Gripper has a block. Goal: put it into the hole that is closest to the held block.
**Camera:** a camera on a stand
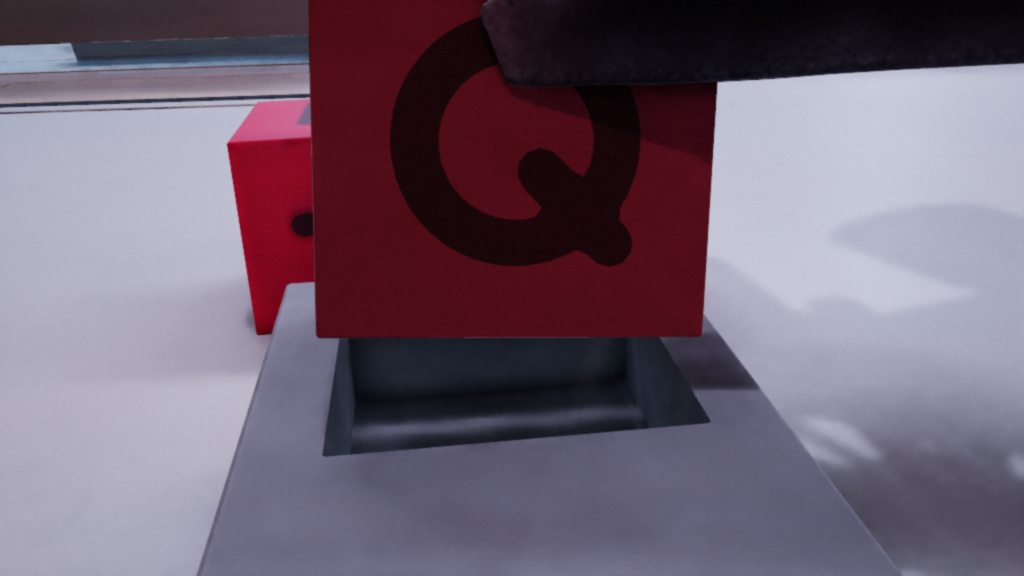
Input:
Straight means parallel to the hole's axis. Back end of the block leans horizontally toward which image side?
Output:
Right

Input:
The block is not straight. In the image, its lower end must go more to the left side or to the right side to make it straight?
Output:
right

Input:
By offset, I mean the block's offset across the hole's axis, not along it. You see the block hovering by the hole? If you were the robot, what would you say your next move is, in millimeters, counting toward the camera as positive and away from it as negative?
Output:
+1 mm

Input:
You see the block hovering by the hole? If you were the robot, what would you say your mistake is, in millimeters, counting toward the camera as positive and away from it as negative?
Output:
-1 mm

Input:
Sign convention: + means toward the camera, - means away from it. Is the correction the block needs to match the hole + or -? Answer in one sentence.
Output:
The correction is +.

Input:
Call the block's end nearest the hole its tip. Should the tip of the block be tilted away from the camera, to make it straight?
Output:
Yes
